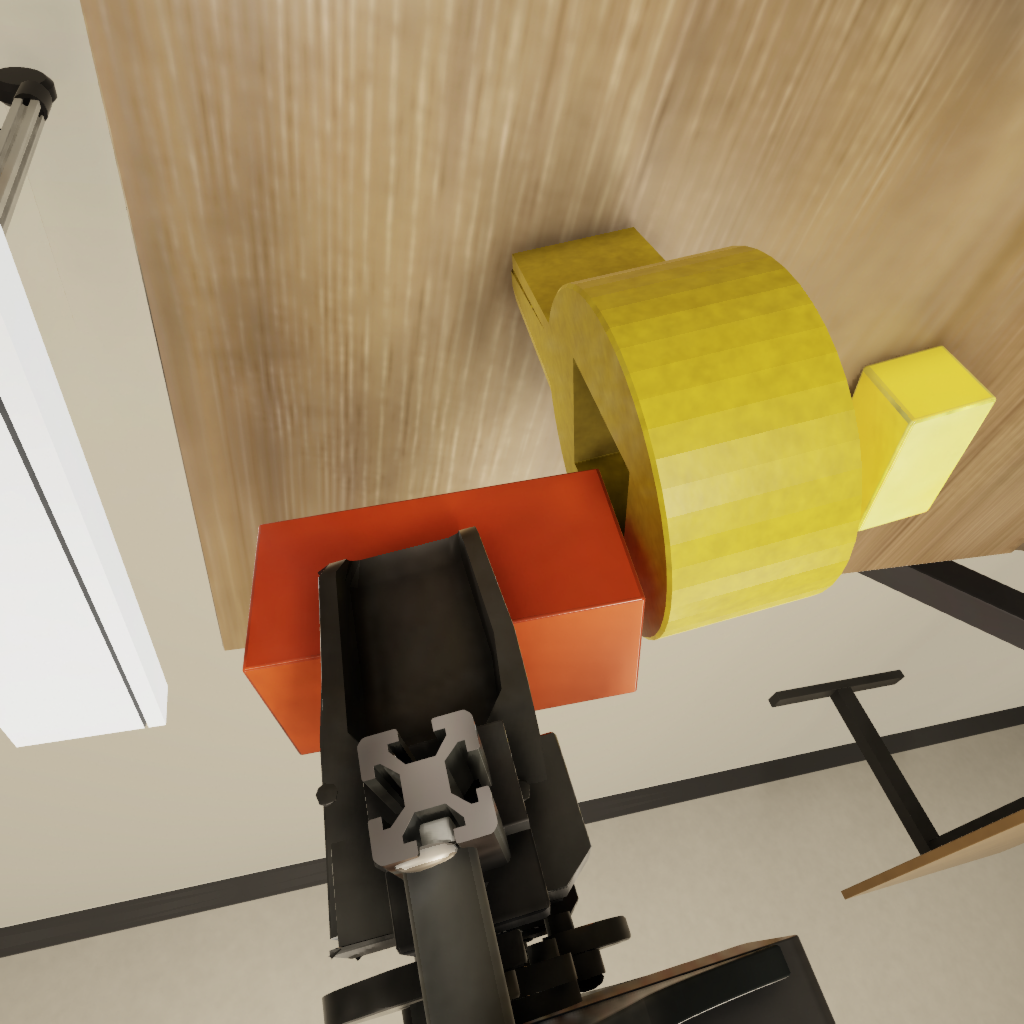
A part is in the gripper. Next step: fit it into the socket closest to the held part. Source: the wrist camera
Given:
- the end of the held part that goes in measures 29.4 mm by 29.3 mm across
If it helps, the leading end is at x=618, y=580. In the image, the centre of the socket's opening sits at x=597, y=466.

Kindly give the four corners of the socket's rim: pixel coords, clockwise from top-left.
x=572, y=356, x=629, y=471, x=621, y=572, x=574, y=462
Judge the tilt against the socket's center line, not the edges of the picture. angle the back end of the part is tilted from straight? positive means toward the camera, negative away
-2°
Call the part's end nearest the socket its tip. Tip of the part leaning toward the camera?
Yes
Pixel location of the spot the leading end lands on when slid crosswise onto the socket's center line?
x=580, y=471
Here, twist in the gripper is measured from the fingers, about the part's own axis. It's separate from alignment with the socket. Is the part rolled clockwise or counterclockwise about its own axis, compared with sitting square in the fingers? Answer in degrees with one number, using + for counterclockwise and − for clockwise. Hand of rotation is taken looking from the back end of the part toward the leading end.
+10
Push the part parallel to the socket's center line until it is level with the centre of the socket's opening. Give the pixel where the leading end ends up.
x=636, y=575
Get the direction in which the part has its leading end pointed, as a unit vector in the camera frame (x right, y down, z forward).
[0.98, -0.17, 0.05]
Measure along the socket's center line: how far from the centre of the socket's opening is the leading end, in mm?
3 mm
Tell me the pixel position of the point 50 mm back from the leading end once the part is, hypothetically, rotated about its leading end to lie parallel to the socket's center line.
x=340, y=655
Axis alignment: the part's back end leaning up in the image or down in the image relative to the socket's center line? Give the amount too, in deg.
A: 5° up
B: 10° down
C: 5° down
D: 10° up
A
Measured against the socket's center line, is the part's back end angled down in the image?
no
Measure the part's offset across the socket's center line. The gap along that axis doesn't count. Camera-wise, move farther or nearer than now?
Farther
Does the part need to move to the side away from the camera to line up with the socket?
Yes
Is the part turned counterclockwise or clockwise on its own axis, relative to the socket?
counterclockwise
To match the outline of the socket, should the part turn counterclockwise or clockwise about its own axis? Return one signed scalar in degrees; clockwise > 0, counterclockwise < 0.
+5
